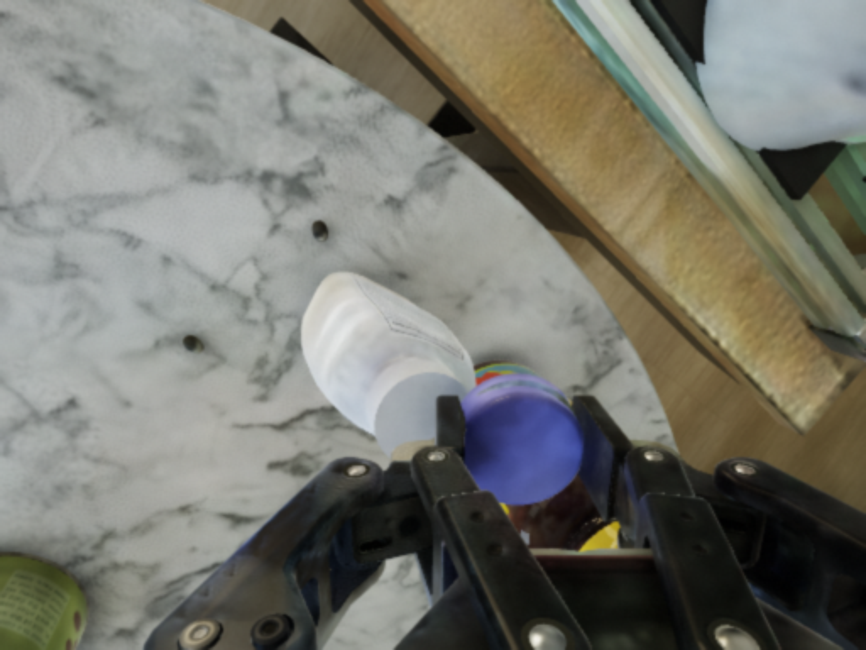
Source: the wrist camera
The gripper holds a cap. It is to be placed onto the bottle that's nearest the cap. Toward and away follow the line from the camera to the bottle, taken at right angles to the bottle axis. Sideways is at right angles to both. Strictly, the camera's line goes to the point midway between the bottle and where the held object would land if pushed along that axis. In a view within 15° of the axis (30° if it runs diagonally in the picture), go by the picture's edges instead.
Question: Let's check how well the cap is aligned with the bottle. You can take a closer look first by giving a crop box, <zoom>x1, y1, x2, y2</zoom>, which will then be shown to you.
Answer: <zoom>360, 190, 750, 580</zoom>
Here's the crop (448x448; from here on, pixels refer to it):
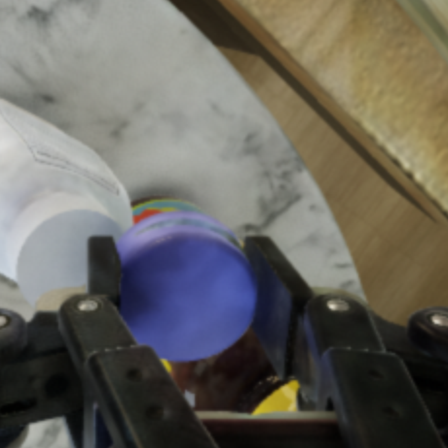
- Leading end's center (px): x=176, y=272
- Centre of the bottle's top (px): x=75, y=265
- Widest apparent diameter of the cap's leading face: 140 px
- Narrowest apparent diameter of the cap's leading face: 119 px
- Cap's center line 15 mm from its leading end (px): x=185, y=304
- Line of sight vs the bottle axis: 31°
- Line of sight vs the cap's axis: 35°
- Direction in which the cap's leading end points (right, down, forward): [-0.01, -0.38, 0.93]
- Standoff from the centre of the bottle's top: 14 mm
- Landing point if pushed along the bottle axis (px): x=156, y=251
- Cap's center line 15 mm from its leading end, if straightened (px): x=200, y=298
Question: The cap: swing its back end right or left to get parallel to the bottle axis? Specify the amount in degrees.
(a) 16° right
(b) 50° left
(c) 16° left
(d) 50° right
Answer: a
